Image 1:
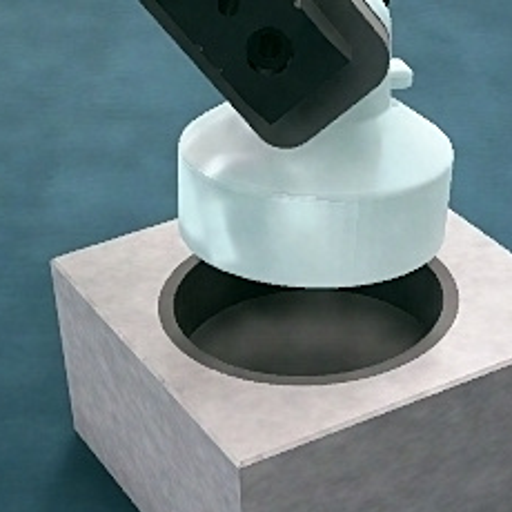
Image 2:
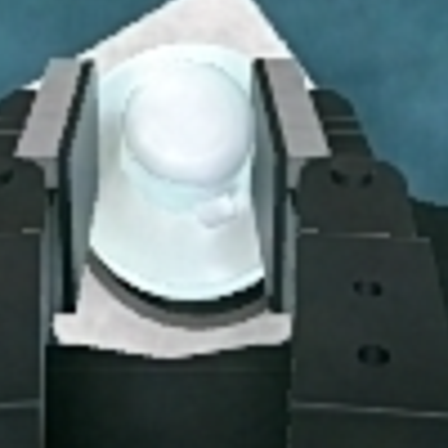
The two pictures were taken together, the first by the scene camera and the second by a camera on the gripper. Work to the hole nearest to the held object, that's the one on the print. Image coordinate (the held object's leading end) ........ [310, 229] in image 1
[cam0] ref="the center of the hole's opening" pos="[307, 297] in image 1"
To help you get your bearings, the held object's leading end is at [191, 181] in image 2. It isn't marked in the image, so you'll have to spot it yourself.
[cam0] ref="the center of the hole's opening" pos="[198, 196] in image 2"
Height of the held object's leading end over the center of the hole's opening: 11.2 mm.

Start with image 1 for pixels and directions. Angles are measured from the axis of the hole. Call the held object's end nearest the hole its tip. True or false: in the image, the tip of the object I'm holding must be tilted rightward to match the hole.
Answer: True
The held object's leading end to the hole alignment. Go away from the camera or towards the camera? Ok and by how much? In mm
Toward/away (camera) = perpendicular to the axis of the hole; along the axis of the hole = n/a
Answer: Towards, 2.2 mm
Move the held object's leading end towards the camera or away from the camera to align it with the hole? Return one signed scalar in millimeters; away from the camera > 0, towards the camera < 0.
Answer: -2.2
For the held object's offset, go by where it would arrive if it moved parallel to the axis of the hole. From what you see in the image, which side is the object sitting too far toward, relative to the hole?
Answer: The right
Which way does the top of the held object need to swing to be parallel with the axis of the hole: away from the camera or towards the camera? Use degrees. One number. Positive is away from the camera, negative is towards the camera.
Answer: -6
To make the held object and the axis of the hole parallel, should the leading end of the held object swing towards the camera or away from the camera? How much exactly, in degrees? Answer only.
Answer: Away, 6°
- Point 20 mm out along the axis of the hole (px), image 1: [305, 186]
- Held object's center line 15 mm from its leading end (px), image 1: [315, 138]
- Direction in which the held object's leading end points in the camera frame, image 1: [-0.01, 0.81, 0.58]
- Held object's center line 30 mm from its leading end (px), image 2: [188, 129]
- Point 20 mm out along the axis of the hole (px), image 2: [209, 174]
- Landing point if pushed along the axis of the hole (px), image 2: [186, 193]
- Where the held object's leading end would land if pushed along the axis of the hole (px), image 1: [311, 290]
